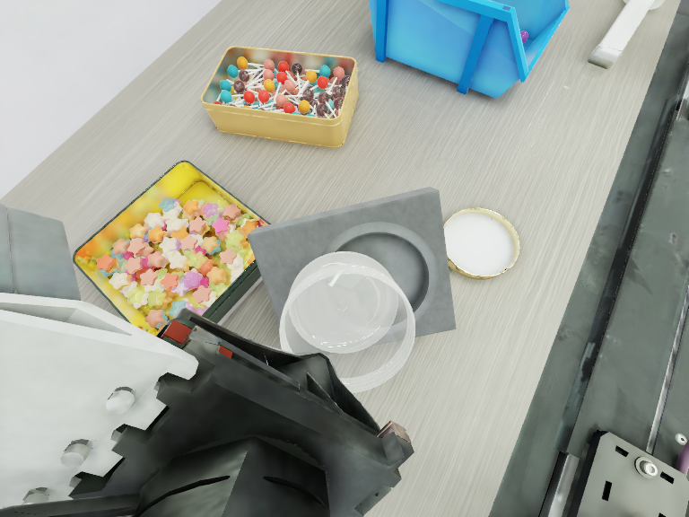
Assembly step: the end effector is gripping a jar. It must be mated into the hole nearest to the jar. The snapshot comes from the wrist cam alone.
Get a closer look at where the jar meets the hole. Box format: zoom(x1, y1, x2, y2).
zoom(220, 190, 500, 470)
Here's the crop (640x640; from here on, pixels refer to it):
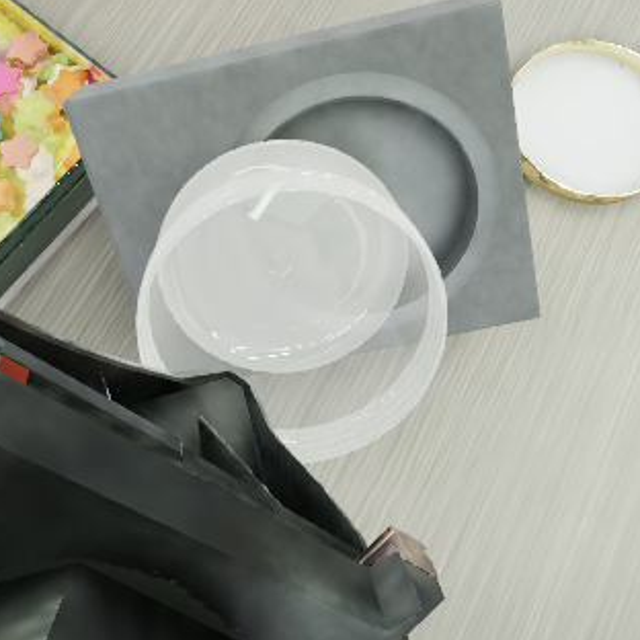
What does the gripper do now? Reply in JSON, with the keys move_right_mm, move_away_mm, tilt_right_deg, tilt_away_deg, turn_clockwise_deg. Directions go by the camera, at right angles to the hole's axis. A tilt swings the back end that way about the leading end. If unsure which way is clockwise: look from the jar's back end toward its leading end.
{"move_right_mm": 27.4, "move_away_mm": -7.0, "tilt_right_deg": -4, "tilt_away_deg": 4, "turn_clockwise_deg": 0}
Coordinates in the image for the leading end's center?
x=282, y=253
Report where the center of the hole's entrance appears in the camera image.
x=358, y=212
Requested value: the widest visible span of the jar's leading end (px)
227 px
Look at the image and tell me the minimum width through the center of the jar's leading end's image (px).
208 px
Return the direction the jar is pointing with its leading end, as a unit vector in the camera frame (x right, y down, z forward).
[-0.07, -0.27, 0.96]
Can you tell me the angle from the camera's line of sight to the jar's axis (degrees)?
24°
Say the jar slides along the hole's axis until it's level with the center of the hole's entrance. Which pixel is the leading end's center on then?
x=282, y=239
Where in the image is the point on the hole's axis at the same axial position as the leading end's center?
x=361, y=224
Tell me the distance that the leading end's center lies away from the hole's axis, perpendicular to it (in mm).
28.3 mm
